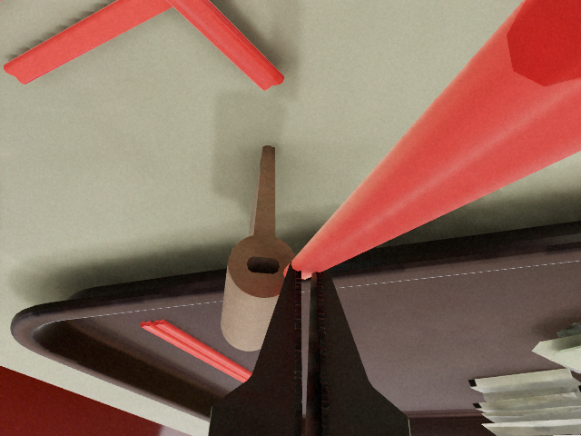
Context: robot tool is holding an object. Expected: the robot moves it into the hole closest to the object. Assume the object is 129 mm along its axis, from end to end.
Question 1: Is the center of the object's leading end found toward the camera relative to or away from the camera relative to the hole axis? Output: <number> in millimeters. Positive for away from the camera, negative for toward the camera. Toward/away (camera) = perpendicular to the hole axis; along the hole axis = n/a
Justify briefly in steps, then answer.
Leading end at (296, 273), hole at (263, 265)
Gap along the axis ≈ 1.5 mm
Pushed straight in, it lands at (295, 275)
Its miss has a component of 0.6 px toward the camera
Scale that way ≈ 3.68 px/mm
Offset = 0.6 / 3.68 = 0.2 mm
Answer: -0.2
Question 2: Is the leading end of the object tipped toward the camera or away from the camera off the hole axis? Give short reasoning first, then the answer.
Leading end at (296, 273)
50 mm back along its center line: (319, 257)
If it were straight, that would be at (341, 155)
The difference has a component of 92.9 px toward the camera
At about 5.12 px/mm, that's 92.9 / 5.12 = 18.1 mm
Its back end leans asin(18.1 / 50) = 21° that way, so its leading end points away from the camera
Answer: Away
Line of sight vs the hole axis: 25 degrees
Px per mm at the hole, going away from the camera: 3.7
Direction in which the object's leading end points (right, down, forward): [-0.06, 0.15, 0.99]
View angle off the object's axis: 5 degrees
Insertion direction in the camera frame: [-0.14, 0.48, 0.86]
